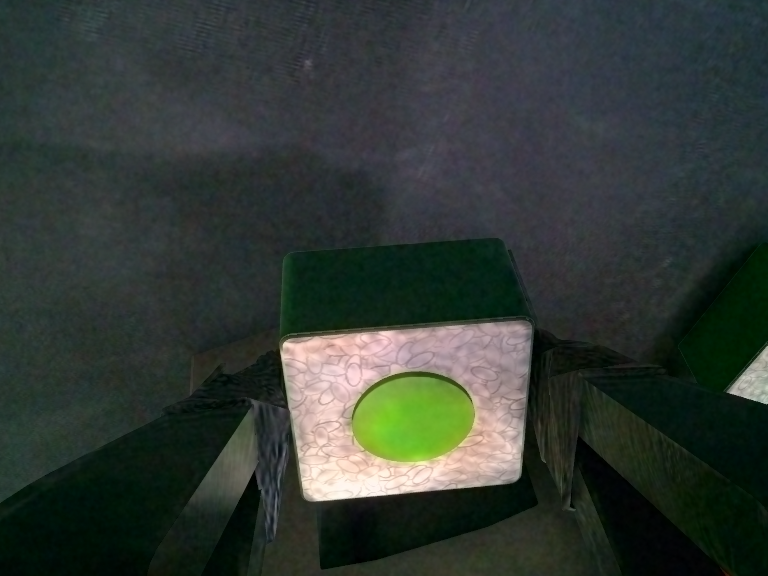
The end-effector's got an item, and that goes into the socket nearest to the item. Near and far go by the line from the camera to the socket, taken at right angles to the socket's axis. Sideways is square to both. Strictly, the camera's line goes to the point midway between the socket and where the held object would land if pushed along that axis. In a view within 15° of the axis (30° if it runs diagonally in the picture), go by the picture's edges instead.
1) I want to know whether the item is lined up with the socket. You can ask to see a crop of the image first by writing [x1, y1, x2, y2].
[170, 126, 620, 576]
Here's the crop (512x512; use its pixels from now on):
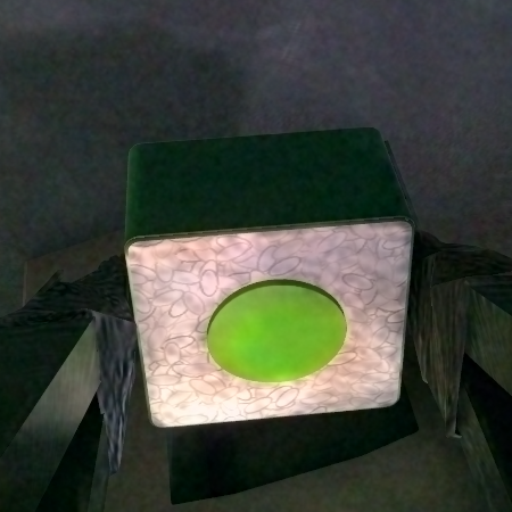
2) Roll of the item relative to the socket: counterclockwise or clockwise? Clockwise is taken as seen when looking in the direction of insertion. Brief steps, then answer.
Across its leading end, its midline runs from (150, 375) to (384, 354)
Matched to the socket, that would run from (150, 378) to (383, 351)
So it's rolled about 2° clockwise
Answer: Clockwise
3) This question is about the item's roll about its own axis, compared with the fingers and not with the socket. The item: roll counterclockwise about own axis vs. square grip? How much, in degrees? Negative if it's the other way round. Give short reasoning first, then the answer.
Across its leading end, its midline runs from (150, 375) to (384, 354)
Square in the fingers, that would run from (150, 373) to (385, 356)
So it's rolled about 1° counterclockwise
Answer: 1
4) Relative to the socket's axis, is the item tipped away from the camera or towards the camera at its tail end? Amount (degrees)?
0°
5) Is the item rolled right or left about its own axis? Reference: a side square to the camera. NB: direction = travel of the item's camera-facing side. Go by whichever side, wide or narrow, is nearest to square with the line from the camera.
Right
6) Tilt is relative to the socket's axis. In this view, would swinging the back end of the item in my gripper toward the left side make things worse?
No
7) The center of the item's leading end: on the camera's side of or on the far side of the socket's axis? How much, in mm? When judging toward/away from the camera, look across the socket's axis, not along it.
1.2 mm to the far side
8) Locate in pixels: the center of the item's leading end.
(268, 365)
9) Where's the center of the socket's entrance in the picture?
(281, 406)
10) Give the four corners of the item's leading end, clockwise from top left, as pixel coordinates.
(150, 326), (372, 307), (398, 407), (151, 430)
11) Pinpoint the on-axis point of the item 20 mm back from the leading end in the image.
(264, 271)
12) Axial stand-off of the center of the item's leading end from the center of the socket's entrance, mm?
9.4 mm
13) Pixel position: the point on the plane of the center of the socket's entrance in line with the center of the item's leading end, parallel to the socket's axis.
(285, 397)
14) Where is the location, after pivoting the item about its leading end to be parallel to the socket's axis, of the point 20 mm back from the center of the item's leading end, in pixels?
(227, 287)
